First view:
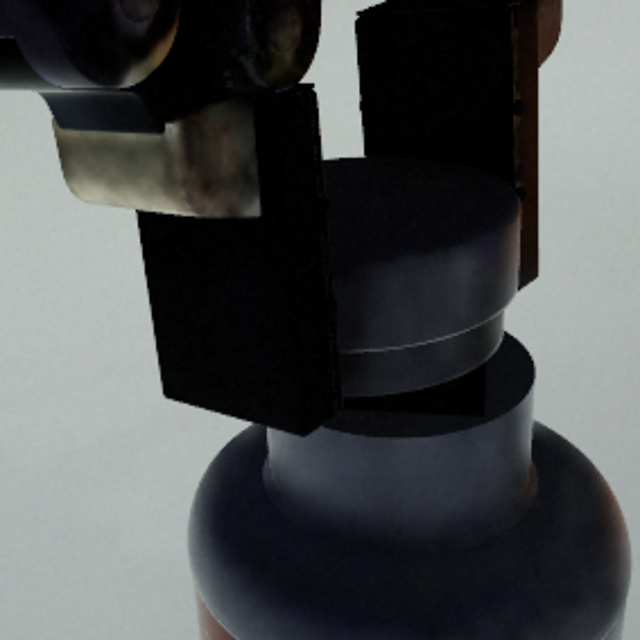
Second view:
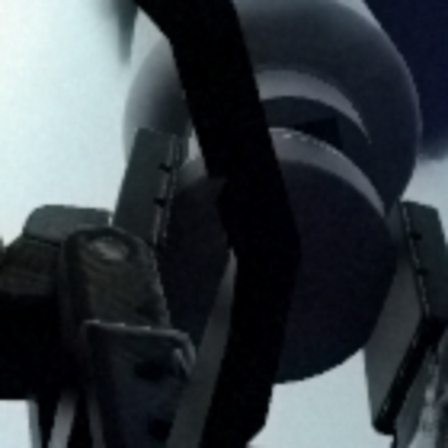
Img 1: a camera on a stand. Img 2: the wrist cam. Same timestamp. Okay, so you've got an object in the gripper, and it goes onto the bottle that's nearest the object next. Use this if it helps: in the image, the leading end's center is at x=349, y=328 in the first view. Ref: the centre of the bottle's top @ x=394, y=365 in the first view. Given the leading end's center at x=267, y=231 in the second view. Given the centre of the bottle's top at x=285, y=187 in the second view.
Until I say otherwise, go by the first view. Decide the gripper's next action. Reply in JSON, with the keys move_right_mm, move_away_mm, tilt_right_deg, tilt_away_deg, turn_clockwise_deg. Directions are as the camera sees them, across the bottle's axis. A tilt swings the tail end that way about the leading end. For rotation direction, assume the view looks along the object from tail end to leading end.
{"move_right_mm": 5.3, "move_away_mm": -5.0, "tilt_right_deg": 0, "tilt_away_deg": -3, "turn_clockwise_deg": 0}
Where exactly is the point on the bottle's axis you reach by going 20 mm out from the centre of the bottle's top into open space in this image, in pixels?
x=392, y=217
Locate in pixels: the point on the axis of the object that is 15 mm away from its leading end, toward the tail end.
x=345, y=218
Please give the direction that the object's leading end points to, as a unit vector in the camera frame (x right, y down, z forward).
[0.15, 0.90, 0.41]
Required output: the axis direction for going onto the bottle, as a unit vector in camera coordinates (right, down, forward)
[0.16, 0.87, 0.47]
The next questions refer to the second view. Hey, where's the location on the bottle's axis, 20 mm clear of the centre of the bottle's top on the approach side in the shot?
x=297, y=238
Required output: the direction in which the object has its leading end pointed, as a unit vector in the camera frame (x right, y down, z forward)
[-0.04, -0.43, 0.90]
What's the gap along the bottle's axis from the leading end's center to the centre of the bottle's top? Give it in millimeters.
2.6 mm
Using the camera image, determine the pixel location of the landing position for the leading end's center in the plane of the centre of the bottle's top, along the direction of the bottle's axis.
x=266, y=224
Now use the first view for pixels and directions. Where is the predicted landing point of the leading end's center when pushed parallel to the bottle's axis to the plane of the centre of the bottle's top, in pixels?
x=349, y=346
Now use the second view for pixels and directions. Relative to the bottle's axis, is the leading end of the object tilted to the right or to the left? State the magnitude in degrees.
Right, 3.4°
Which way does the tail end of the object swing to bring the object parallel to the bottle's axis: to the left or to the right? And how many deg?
Right, 3.4°
